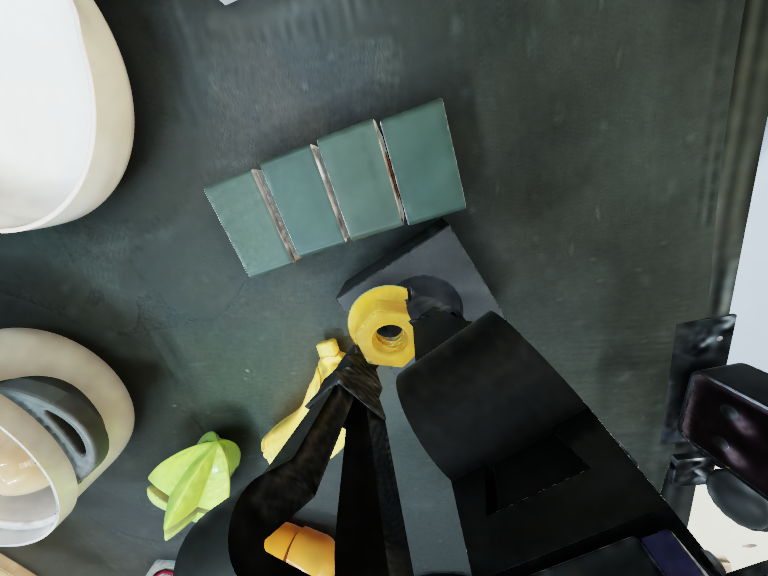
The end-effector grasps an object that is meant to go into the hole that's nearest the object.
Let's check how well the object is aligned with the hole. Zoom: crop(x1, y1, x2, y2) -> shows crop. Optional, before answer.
crop(260, 170, 480, 390)
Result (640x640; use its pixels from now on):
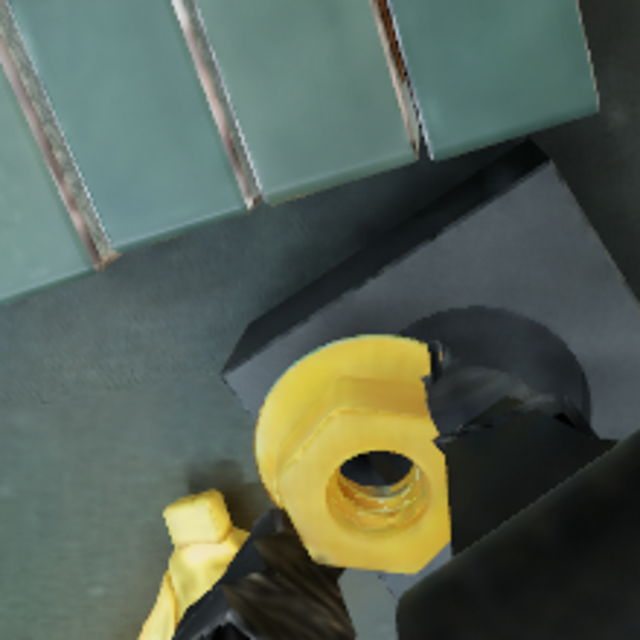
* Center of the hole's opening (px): (473, 417)
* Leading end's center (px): (376, 446)
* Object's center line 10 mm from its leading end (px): (378, 485)
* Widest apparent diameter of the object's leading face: 242 px
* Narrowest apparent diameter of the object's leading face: 209 px
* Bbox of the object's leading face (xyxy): [255, 335, 497, 544]
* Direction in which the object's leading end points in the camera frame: [-0.01, -0.40, 0.92]
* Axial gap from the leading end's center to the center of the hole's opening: 12.5 mm
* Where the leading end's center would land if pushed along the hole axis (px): (379, 409)
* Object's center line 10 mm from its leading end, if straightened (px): (372, 481)
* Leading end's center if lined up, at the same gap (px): (479, 454)
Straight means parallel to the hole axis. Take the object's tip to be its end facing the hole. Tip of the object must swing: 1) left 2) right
2
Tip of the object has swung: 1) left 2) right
1
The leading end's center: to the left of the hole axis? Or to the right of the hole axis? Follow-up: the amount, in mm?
Left, 14.5 mm
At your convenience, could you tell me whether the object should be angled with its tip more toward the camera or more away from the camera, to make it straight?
Away
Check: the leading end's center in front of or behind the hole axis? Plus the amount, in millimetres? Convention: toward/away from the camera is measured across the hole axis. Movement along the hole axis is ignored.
In front, 1.6 mm
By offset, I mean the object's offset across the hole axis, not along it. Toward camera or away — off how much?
1.6 mm toward the camera.
